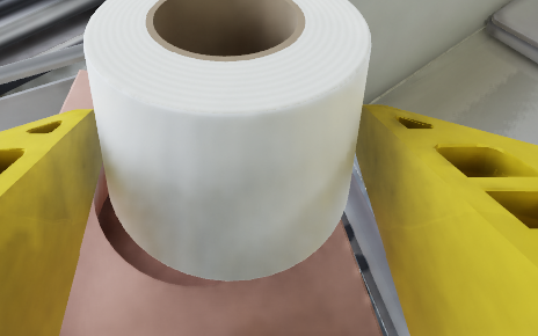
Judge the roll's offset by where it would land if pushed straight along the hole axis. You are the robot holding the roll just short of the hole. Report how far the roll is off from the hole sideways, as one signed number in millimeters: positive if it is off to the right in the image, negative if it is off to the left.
+8.9 mm
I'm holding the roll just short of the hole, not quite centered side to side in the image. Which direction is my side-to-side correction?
Leftward.
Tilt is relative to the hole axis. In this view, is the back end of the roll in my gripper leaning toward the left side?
Yes
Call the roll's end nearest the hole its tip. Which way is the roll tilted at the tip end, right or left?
Right
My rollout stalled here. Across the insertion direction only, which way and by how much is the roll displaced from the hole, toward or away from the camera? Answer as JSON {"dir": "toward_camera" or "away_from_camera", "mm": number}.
{"dir": "toward_camera", "mm": 13.3}
